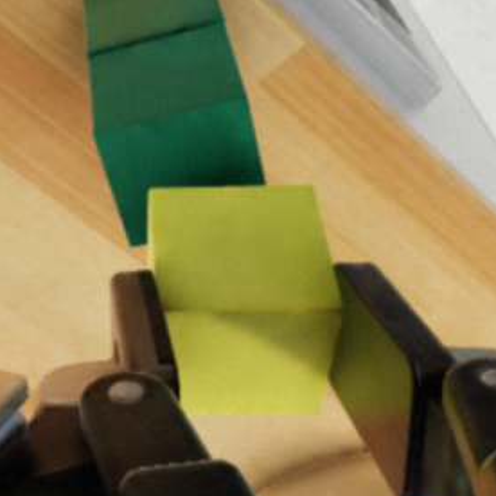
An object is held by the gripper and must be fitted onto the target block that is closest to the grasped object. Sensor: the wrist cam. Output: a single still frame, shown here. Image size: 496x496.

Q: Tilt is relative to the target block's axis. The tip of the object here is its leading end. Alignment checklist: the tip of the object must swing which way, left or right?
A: left
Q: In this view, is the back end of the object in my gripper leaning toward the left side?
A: Yes
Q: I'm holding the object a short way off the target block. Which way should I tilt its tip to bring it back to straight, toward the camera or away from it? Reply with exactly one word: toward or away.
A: away
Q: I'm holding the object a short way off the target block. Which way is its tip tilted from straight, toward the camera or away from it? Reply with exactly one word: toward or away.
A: toward
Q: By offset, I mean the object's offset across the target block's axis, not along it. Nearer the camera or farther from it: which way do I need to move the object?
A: Nearer the camera.
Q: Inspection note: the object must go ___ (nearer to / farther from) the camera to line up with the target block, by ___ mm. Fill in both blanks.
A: Nearer to, 9 mm
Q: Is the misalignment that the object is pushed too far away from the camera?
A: Yes
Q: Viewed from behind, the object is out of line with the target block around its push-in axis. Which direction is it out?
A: Clockwise
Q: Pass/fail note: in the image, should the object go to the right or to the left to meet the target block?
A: To the left
